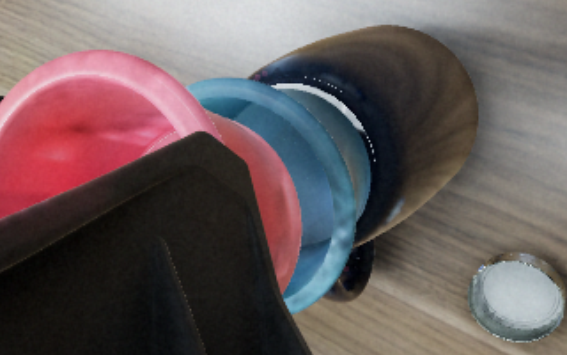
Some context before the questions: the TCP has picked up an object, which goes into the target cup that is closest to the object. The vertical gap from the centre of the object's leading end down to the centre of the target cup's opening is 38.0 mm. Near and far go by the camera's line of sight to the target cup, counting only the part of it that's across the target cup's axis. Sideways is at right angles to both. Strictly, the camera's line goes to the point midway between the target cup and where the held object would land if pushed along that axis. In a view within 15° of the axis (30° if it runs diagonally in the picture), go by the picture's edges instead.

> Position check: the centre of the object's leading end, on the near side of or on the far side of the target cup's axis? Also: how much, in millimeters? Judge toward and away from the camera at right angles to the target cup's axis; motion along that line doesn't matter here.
near side, 15.1 mm
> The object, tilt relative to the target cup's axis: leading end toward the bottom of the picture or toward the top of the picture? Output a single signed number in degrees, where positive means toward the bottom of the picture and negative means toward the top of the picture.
13.5
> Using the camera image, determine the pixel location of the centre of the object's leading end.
[203, 225]
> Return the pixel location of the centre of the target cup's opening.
[229, 205]
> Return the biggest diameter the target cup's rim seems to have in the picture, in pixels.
216 px
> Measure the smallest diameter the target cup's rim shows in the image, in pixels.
182 px
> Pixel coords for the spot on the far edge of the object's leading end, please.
[127, 265]
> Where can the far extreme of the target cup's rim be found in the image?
[156, 246]
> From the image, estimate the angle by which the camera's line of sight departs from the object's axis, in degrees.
32.4°
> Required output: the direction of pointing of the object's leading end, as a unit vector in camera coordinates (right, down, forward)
[0.59, 0.00, 0.81]
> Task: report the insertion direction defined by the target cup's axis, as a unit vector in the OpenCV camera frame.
[0.56, -0.25, 0.79]
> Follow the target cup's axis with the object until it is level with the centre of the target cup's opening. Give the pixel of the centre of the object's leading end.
[270, 187]
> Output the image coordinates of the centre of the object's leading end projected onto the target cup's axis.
[159, 243]
